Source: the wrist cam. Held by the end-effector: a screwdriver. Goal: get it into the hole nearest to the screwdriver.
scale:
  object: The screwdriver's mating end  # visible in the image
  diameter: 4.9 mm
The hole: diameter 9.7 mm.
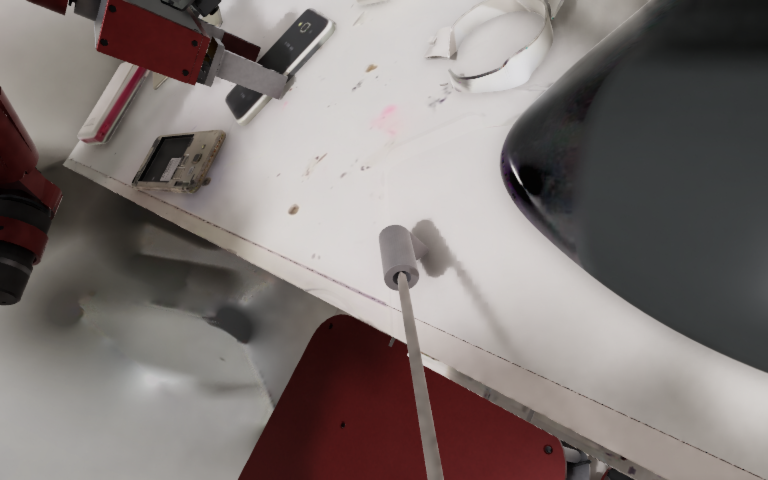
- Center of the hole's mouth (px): [401, 278]
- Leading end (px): [400, 272]
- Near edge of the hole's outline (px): [400, 271]
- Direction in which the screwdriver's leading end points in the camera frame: [-0.07, -0.56, 0.83]
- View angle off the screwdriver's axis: 38.8 degrees
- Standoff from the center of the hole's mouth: 5.8 mm
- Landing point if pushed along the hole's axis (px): [399, 264]
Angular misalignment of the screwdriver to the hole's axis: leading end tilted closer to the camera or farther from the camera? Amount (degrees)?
Farther, 2.4 degrees
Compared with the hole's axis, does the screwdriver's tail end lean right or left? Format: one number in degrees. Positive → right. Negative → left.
-0.5
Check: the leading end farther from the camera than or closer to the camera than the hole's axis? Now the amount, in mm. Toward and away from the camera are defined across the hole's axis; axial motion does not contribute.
Closer, 9.2 mm
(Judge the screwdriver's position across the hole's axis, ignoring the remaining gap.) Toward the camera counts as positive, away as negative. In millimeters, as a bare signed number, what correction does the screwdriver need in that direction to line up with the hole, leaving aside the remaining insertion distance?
-9.2
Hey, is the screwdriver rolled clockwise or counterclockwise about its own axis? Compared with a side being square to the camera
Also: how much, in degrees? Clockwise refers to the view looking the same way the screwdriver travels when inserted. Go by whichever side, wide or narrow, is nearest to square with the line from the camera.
Unclear from this view: probably between 29.0 degrees clockwise and 4.0 degrees counterclockwise. I'd look again from closer, or from another side.
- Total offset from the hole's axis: 9.2 mm
